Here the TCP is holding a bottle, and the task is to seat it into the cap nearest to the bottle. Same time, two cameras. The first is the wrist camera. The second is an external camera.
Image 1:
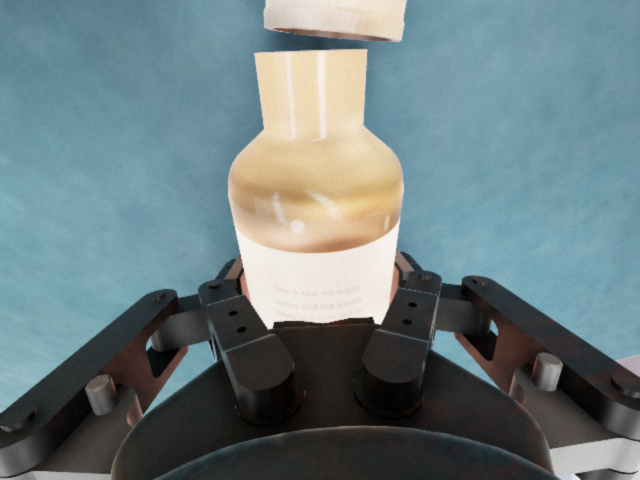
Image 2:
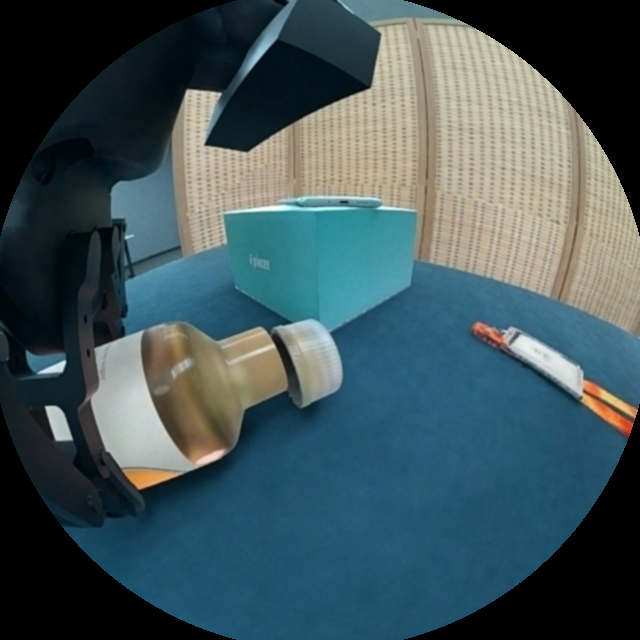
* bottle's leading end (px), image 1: (310, 51)
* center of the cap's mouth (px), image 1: (332, 35)
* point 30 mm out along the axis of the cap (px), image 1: (324, 135)
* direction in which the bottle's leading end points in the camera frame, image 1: [-0.03, -0.83, -0.56]
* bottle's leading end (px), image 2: (270, 359)
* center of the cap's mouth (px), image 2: (284, 368)
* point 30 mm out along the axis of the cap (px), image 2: (226, 387)
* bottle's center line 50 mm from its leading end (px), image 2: (176, 396)
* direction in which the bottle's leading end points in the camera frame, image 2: [0.82, -0.31, 0.49]
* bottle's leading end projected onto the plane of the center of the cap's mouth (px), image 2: (279, 356)
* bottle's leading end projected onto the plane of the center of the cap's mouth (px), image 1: (311, 32)

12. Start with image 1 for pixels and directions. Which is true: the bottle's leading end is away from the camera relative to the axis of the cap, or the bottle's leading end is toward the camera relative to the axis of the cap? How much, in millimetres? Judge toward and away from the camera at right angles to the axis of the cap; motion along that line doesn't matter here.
toward, 3.3 mm

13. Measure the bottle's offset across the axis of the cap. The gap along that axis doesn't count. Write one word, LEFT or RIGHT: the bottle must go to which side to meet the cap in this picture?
RIGHT

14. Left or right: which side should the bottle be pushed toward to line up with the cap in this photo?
right

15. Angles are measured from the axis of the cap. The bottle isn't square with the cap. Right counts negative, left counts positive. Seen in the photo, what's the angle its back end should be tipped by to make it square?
6°

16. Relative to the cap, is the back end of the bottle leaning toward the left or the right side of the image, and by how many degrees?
Toward the right side, 6 degrees

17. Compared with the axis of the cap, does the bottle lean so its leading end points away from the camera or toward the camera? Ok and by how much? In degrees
toward, 1°

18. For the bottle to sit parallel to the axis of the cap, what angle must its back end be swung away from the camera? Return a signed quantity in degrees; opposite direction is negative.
-1
